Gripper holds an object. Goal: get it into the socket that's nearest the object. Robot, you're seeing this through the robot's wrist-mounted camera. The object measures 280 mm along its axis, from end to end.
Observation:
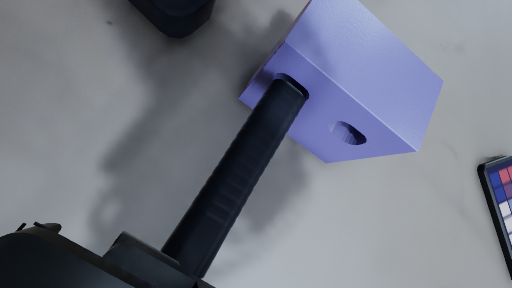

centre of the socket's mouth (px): (289, 88)
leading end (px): (288, 91)
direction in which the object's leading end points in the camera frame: [0.50, -0.80, 0.33]
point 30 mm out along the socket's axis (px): (269, 120)
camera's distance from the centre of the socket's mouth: 18.5 cm
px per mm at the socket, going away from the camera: 0.8

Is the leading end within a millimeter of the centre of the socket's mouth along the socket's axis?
yes
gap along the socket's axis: 0.6 mm
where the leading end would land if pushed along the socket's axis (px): (288, 91)
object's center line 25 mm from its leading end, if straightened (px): (272, 118)

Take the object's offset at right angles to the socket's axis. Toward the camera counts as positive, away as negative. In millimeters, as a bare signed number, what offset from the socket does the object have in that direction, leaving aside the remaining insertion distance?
-3.5

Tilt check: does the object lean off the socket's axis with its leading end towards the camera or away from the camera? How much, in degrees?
1 degree away
